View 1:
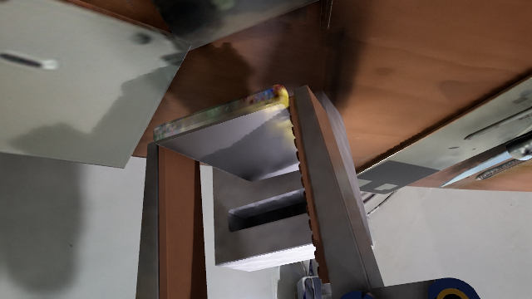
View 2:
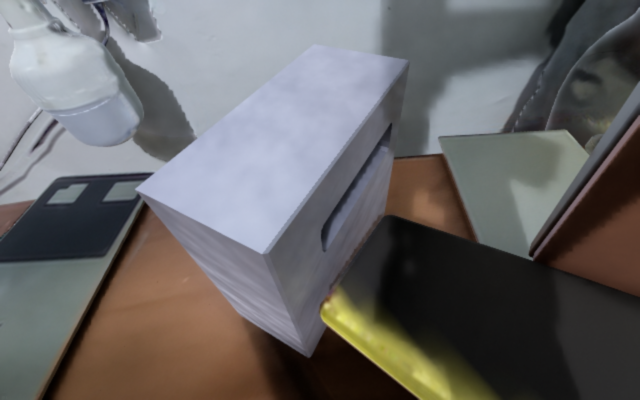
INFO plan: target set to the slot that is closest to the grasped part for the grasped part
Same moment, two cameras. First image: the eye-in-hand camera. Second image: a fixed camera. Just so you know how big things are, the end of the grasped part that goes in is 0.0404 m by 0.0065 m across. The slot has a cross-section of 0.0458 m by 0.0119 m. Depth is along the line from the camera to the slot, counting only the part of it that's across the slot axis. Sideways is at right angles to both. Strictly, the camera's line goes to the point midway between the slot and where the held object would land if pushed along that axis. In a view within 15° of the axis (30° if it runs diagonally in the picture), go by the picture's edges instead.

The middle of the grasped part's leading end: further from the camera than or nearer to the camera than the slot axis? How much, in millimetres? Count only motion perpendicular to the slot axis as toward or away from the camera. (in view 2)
Further, 5 mm

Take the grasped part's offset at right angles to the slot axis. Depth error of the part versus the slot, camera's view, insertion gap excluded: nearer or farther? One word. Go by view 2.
farther

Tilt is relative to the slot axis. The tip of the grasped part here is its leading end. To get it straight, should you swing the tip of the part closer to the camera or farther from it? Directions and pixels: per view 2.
closer

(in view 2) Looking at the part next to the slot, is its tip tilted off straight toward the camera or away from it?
Its tip is tilted off away from the camera.

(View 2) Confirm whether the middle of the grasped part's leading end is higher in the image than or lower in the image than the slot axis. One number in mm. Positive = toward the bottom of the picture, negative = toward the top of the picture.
22

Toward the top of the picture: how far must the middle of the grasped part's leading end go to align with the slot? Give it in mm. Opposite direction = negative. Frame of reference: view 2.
22
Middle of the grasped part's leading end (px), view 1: [285, 167]
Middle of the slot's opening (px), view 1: [266, 211]
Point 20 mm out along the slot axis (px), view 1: [243, 200]
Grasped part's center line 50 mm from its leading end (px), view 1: [236, 131]
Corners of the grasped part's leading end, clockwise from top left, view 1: [250, 171], [321, 151], [324, 164], [252, 183]
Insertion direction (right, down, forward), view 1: [0.50, 0.37, 0.78]
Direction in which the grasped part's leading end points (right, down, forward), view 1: [0.39, 0.30, 0.87]
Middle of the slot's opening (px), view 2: [361, 181]
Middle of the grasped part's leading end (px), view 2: [353, 260]
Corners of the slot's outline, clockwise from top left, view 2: [393, 119], [388, 149], [323, 256], [320, 230]
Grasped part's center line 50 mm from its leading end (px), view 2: [562, 368]
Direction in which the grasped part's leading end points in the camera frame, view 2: [-0.80, -0.34, 0.50]
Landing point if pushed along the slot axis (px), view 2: [337, 253]
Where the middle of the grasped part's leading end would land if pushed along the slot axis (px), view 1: [290, 171]
